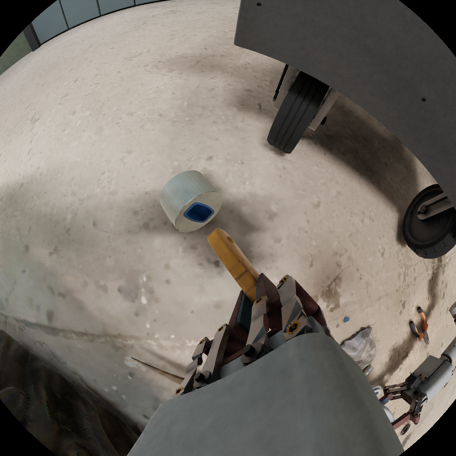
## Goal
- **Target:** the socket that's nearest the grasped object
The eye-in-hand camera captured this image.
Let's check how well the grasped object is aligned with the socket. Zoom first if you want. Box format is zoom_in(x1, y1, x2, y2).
zoom_in(150, 180, 280, 310)
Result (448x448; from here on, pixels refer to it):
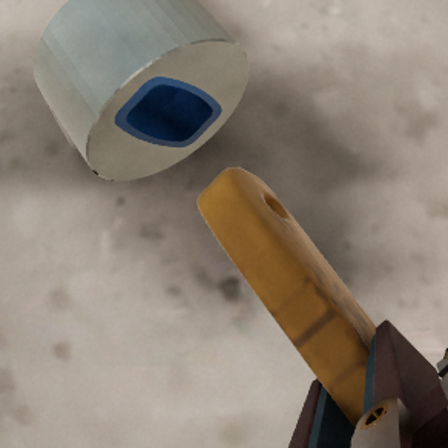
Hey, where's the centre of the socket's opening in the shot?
x=172, y=115
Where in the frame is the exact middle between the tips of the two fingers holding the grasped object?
x=374, y=382
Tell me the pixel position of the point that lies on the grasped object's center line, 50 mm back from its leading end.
x=317, y=310
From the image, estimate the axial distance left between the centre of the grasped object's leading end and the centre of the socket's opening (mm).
32.1 mm
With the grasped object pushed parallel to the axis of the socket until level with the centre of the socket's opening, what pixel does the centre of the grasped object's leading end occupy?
x=171, y=114
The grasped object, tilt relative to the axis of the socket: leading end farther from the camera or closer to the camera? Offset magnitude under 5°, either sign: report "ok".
farther
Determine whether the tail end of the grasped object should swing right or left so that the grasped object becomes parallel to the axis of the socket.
right
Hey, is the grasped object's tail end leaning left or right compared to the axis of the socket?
left
